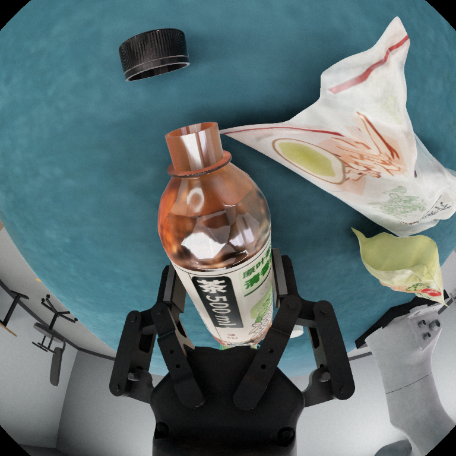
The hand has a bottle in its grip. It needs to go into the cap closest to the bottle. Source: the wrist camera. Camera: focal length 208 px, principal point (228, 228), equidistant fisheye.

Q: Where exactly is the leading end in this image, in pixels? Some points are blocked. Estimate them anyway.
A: (190, 128)

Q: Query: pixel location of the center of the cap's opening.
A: (157, 71)

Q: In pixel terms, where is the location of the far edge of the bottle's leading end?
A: (189, 125)

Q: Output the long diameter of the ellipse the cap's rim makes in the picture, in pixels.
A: 61

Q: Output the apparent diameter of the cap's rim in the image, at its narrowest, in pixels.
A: 7

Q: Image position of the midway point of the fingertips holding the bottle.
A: (225, 260)

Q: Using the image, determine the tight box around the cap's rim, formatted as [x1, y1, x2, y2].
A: [128, 63, 187, 80]

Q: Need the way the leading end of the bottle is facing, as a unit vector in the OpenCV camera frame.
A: [-0.16, -0.76, -0.62]

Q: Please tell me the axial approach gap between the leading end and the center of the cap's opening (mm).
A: 31.0

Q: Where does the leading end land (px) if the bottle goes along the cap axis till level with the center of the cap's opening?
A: (177, 65)

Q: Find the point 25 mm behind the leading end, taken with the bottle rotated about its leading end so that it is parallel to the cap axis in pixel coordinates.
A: (201, 175)

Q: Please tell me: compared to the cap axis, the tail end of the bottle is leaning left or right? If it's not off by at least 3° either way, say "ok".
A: ok

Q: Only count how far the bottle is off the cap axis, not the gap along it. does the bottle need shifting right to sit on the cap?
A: no

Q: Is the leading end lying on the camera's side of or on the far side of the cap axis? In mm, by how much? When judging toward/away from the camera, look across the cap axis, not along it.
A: Unclear from this view: somewhere between 17.0 mm to the camera's side and 1.0 mm to the camera's side. A closer look or another angle would help.

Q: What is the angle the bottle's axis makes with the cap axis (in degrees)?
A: 1
